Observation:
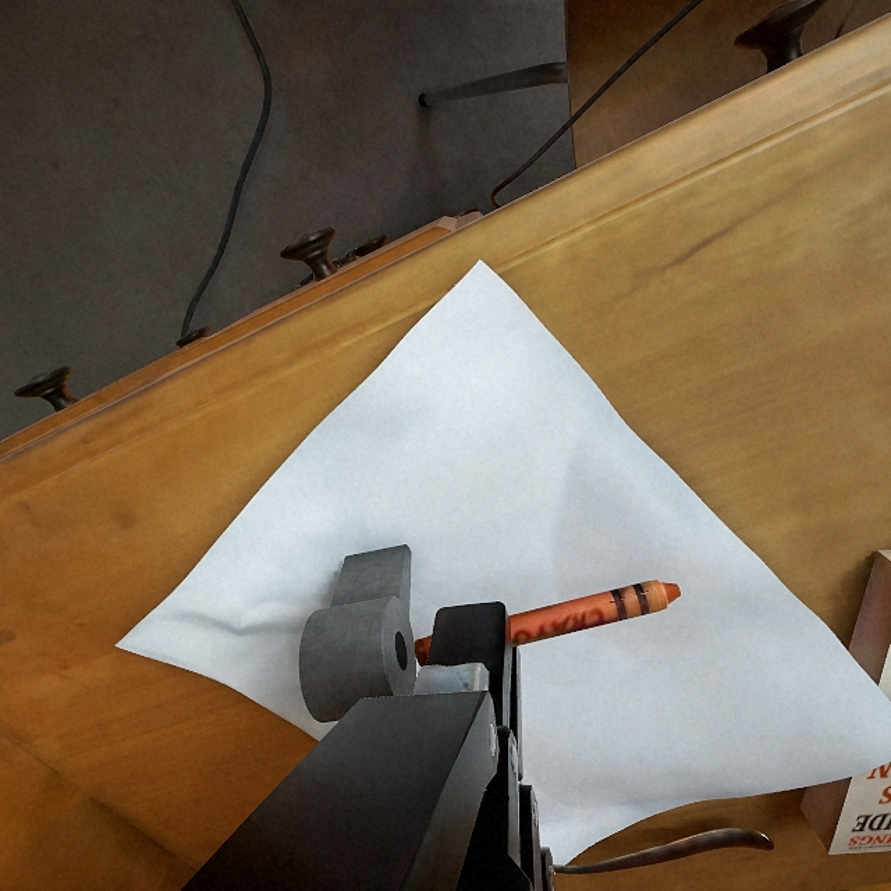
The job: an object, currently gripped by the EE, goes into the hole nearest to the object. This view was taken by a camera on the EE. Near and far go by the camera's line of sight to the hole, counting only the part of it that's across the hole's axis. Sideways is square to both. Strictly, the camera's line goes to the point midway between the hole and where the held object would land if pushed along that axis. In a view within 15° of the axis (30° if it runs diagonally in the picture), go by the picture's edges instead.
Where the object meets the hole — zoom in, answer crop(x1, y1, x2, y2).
crop(340, 560, 480, 700)
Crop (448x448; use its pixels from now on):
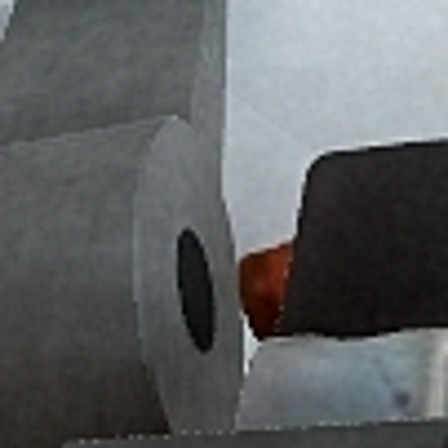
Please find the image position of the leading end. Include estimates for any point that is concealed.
(250, 301)
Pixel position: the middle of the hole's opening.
(196, 290)
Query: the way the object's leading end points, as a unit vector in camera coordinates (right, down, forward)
[-0.96, 0.27, 0.09]
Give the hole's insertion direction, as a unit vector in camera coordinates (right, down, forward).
[-0.97, 0.21, 0.14]
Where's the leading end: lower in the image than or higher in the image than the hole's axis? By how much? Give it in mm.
1.8 mm lower
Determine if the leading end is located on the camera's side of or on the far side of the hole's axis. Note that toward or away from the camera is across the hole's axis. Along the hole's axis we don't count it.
Camera's side
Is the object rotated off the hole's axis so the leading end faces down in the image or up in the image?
Down
